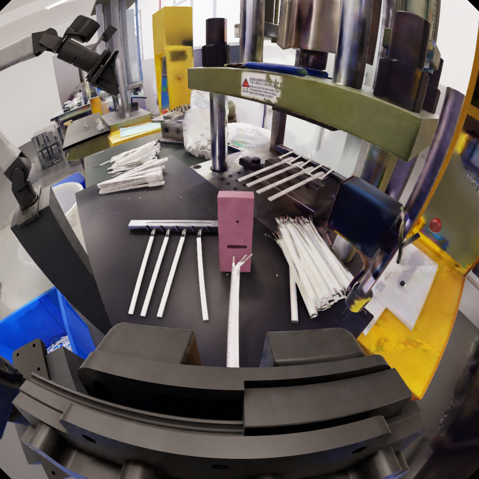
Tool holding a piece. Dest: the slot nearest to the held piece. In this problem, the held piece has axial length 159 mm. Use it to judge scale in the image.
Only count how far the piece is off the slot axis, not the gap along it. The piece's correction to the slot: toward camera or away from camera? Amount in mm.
Away from camera, 8 mm.
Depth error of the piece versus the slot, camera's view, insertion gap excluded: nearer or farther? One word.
nearer
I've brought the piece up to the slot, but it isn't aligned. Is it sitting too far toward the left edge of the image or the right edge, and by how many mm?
The right edge, 7 mm
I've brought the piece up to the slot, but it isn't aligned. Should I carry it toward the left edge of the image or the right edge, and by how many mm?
The left edge, 7 mm
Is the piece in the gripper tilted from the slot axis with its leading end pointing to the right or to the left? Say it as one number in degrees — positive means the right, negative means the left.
-1
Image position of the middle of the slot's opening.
[237, 246]
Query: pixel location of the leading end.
[242, 255]
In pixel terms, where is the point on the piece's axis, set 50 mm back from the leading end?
[243, 285]
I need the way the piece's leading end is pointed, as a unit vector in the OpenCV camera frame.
[0.00, -0.52, 0.85]
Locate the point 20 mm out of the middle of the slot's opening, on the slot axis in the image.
[236, 255]
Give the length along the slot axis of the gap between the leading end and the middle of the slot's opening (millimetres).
31 mm
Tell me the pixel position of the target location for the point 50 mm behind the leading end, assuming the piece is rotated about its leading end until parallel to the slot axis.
[242, 285]
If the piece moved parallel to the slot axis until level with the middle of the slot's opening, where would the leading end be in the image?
[242, 241]
